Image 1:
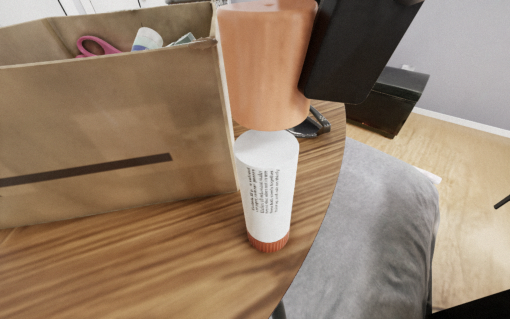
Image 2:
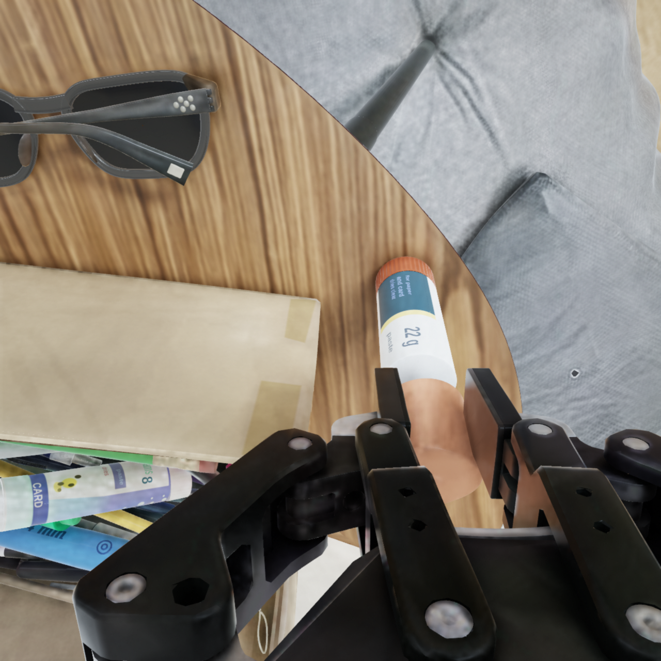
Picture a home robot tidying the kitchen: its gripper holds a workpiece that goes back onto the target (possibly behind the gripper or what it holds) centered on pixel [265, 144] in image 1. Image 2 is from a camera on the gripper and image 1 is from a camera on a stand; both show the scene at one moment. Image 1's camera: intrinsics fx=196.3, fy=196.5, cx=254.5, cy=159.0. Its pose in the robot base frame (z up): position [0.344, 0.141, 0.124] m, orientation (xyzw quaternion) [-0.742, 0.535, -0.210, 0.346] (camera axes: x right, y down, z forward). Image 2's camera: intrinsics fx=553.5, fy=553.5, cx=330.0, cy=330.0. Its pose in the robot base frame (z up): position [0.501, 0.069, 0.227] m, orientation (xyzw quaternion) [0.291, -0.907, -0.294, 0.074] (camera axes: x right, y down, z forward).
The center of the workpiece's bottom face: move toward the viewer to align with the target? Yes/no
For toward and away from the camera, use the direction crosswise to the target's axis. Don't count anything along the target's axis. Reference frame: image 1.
yes
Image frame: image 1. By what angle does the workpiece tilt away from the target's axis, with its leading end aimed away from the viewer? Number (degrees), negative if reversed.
1
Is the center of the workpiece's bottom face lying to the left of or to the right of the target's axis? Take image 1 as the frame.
right
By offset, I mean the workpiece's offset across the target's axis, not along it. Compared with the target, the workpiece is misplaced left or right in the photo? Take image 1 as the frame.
Right
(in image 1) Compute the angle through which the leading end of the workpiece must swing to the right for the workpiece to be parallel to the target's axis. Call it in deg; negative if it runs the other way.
1
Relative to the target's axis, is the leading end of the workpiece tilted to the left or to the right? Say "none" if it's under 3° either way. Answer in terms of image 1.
none
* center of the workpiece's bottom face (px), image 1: x=269, y=109
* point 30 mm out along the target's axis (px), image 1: x=263, y=67
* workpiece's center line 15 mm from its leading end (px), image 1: x=269, y=65
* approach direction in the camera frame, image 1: [0.06, 0.74, 0.67]
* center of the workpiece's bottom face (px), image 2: x=422, y=409
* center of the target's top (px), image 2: x=419, y=383
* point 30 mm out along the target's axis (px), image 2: x=427, y=445
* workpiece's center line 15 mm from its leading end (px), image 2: x=428, y=442
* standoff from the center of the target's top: 15.3 mm
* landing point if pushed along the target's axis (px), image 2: x=418, y=379
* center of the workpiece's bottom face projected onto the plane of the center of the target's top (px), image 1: x=269, y=143
